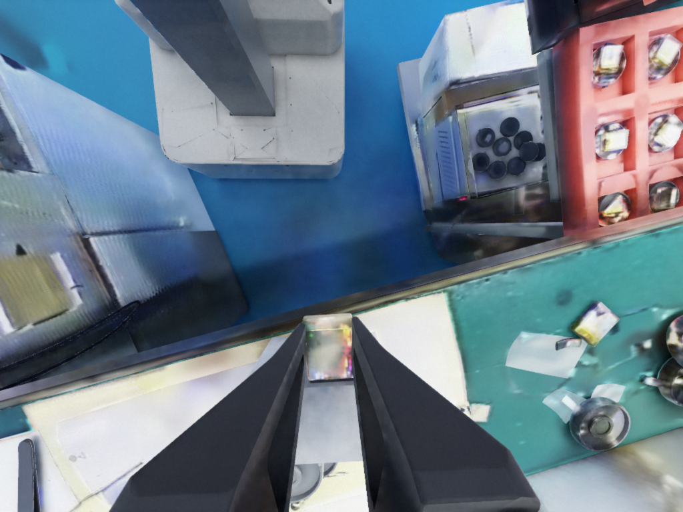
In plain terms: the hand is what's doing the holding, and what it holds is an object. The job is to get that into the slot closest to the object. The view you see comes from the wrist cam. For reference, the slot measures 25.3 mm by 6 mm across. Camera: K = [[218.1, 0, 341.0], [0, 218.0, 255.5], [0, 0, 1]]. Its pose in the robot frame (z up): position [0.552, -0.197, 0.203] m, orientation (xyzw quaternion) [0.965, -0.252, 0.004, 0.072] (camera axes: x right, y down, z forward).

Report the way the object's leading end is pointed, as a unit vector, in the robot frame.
[-0.43, -0.90, -0.02]

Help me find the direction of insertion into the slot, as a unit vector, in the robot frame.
[-0.43, -0.90, 0.00]

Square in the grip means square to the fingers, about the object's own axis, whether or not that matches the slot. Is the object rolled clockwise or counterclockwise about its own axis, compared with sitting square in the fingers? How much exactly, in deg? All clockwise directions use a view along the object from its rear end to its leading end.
Clockwise, 2°

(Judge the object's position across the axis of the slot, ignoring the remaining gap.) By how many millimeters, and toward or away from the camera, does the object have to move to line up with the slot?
1.8 mm away from the camera.

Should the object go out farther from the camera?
Yes

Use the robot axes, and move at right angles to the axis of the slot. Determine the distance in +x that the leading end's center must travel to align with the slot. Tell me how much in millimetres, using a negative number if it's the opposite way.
0.0
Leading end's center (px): (331, 376)
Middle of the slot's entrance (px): (332, 377)
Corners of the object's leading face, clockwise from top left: (309, 375), (354, 372), (355, 378), (308, 381)
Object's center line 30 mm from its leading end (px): (327, 322)
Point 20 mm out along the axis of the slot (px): (329, 342)
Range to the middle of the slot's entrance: 13.1 cm
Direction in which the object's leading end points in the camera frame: [0.06, 0.99, 0.16]
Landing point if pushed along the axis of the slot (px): (332, 380)
